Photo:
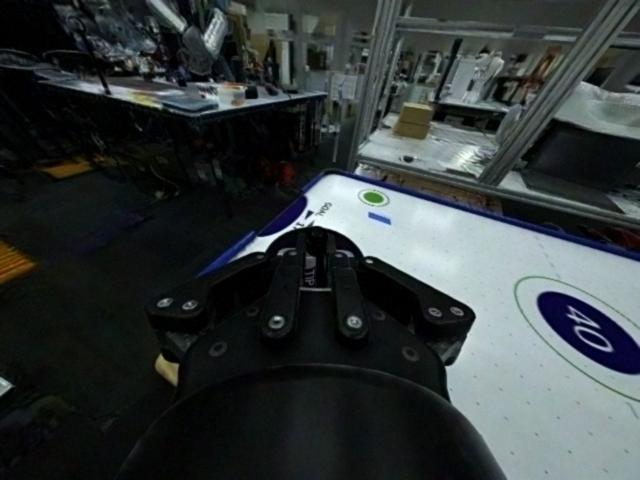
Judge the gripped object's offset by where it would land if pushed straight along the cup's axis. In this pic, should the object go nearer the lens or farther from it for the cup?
Nearer
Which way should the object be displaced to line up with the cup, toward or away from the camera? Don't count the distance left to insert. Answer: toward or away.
toward
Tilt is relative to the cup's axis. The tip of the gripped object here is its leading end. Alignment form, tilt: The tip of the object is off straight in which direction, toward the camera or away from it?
The tip is off straight by 18° away from the camera.
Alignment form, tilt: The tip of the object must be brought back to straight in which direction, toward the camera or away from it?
The tip must be brought back 18° toward the camera.
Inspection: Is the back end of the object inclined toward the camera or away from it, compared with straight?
The back end is inclined 18° toward the camera.
